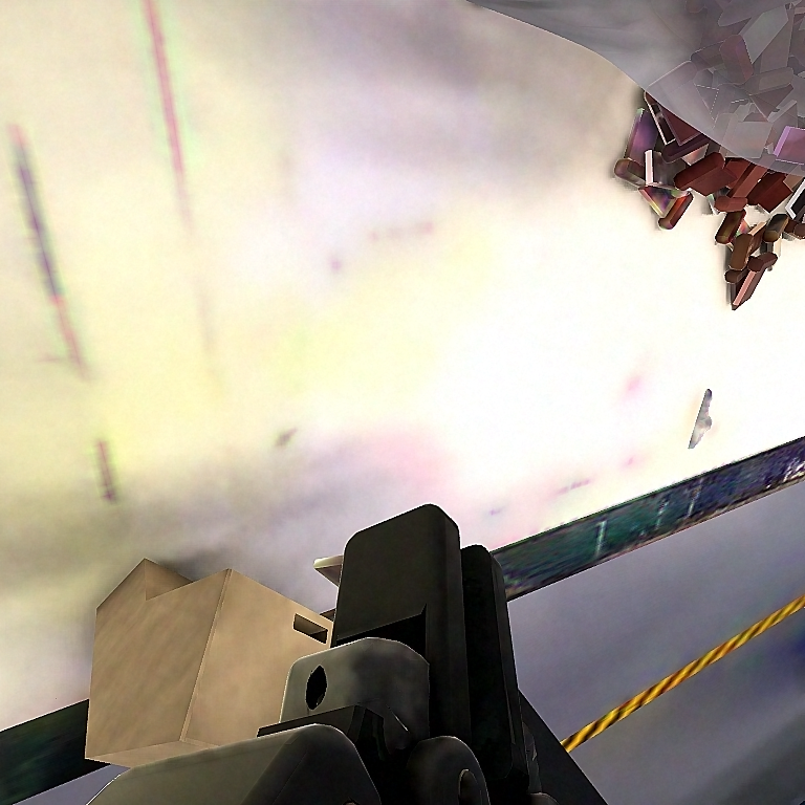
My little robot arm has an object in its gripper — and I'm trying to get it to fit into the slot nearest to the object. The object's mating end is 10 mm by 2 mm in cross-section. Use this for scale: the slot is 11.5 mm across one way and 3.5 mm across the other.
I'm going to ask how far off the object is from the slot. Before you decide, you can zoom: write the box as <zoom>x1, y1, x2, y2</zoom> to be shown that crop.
<zoom>220, 480, 440, 700</zoom>
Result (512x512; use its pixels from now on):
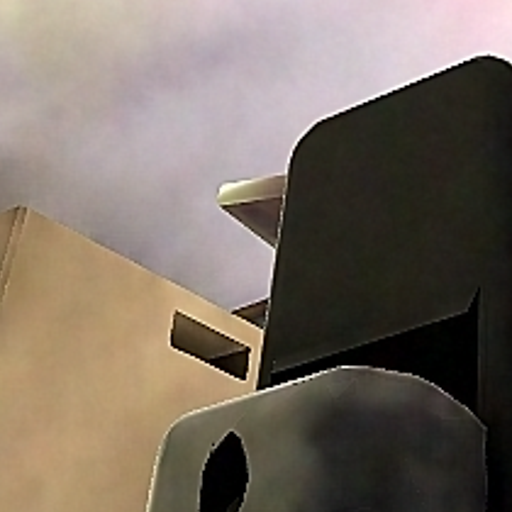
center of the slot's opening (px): [211, 346]
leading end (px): [252, 221]
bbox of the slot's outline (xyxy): [168, 309, 250, 382]
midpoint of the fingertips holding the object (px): [479, 158]
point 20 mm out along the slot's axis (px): [365, 302]
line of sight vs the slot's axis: 47.6°
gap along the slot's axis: 16.5 mm
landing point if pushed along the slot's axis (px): [127, 264]
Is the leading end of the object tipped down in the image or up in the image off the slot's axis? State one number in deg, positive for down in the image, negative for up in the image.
-7.9
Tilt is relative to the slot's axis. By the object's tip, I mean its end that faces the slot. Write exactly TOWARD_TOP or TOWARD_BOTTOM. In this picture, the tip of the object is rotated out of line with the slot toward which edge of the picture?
TOWARD_TOP
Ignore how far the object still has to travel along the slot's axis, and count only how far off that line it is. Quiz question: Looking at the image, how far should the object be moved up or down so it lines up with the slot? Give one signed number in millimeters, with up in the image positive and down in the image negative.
-9.9 mm
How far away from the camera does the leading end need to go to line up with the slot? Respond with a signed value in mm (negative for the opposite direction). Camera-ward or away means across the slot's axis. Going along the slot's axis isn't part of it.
+9.1
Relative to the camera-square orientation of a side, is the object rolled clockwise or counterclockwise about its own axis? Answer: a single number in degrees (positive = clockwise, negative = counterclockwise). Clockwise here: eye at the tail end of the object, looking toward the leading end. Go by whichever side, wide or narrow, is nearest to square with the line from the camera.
+32.6
